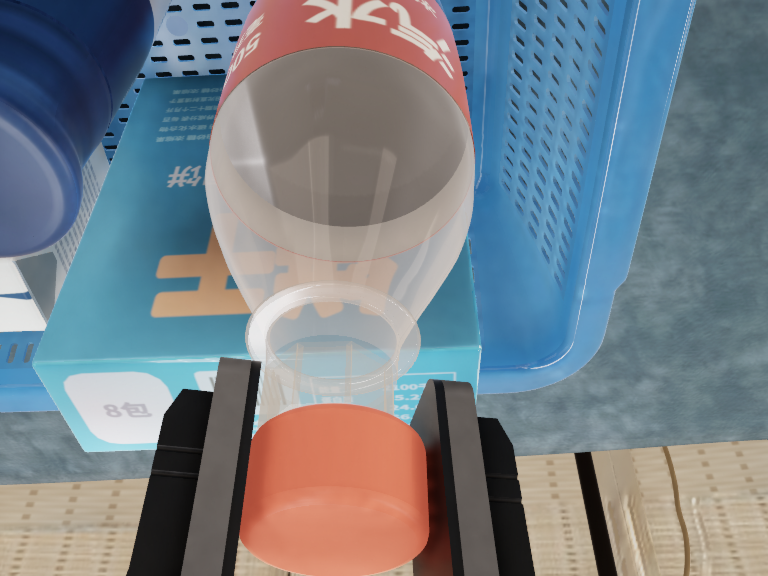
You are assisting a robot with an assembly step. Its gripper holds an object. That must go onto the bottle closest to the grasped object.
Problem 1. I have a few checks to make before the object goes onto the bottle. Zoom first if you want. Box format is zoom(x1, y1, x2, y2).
zoom(170, 266, 480, 576)
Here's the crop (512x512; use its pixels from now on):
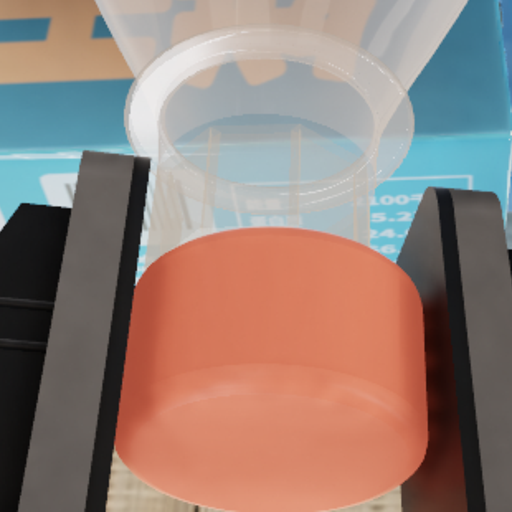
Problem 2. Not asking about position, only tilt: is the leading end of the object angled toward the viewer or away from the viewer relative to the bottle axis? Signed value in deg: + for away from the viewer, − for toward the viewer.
-1
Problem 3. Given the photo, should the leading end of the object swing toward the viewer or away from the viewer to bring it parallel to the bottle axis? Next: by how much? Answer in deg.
away, 1 degree
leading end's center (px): [277, 301]
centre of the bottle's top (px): [260, 290]
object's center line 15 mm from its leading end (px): [271, 442]
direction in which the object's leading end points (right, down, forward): [0.00, -0.73, 0.68]
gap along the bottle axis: 0.001 m
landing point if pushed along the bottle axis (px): [278, 291]
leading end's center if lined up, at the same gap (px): [259, 300]
